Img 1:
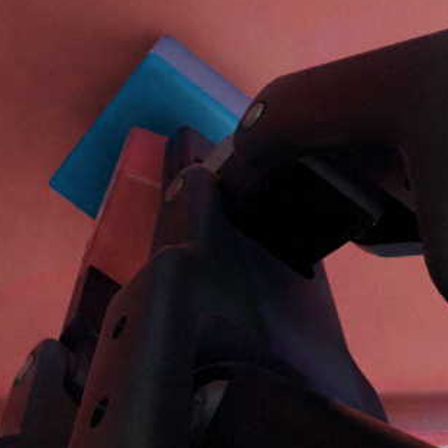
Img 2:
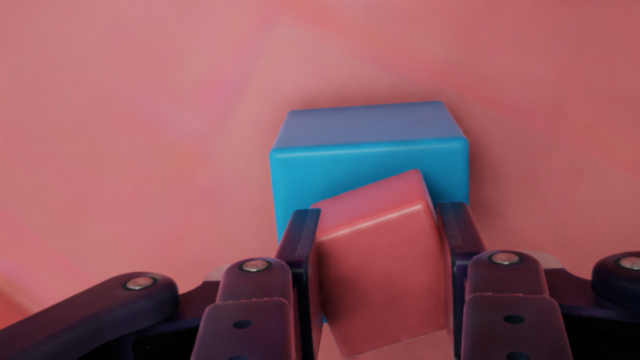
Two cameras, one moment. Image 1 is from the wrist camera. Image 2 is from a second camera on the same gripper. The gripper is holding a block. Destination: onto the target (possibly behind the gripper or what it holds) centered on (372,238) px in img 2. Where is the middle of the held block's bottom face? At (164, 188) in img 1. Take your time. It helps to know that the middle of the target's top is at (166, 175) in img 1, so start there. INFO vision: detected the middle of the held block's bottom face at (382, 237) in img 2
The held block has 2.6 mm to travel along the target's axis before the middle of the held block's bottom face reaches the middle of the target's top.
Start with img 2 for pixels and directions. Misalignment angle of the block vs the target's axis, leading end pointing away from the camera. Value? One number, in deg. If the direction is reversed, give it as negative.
4
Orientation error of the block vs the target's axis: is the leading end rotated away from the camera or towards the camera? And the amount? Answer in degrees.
4 deg away
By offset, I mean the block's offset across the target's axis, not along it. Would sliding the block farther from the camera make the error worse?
No
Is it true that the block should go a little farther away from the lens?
Yes
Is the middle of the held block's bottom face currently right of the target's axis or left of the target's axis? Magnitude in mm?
3 mm right
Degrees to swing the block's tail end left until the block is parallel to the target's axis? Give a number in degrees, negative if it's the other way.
-2
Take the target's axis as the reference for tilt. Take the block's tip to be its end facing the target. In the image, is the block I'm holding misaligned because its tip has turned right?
Yes
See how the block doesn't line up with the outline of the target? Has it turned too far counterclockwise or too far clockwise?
counterclockwise
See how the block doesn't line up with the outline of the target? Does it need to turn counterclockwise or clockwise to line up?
clockwise
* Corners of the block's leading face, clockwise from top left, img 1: (132, 122), (233, 159), (194, 250), (96, 217)
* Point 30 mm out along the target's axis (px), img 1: (154, 228)
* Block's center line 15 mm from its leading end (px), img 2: (382, 259)
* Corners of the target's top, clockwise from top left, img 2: (267, 151), (469, 139), (470, 319), (286, 327)
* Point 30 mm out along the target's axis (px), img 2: (376, 294)
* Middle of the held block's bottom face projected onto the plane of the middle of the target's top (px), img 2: (382, 233)
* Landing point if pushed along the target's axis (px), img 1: (164, 184)
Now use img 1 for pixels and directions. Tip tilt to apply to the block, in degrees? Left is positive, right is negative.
-5°
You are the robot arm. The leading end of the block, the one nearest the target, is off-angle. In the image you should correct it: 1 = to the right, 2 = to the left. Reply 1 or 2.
1
